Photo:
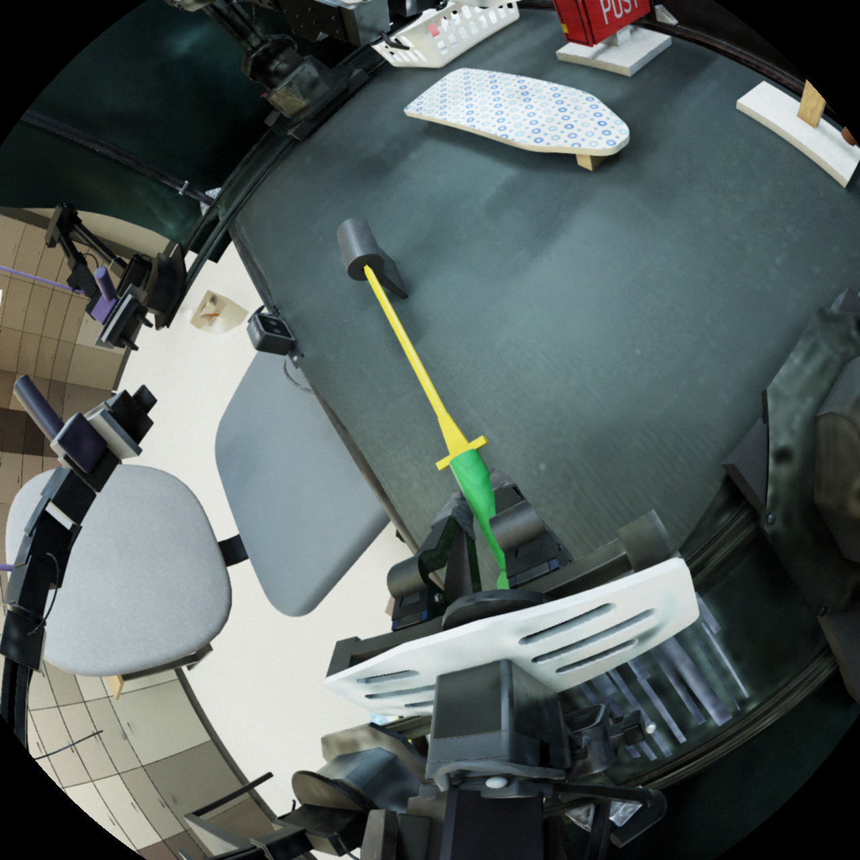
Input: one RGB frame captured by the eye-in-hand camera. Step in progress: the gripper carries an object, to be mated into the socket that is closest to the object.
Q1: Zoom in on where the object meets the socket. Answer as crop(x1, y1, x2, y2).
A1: crop(310, 210, 410, 310)
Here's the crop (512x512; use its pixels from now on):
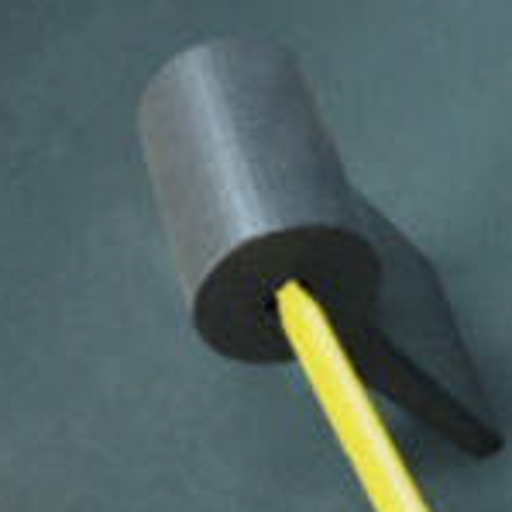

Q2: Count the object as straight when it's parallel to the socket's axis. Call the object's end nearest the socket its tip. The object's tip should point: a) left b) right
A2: b

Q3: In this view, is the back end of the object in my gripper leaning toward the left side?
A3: No

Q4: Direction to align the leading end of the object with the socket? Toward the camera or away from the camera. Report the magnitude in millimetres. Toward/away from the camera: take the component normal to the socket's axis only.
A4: Away, 6.7 mm

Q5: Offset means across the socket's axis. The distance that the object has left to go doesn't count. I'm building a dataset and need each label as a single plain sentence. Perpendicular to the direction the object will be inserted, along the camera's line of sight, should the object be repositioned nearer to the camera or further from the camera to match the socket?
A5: It should be repositioned further from the camera.
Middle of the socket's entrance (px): [288, 297]
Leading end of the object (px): [285, 287]
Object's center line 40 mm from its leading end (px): [373, 456]
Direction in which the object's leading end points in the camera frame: [-0.42, -0.86, 0.29]
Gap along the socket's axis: 4.1 mm
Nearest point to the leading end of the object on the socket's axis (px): [293, 314]
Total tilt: 6°
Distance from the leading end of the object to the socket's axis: 6.7 mm
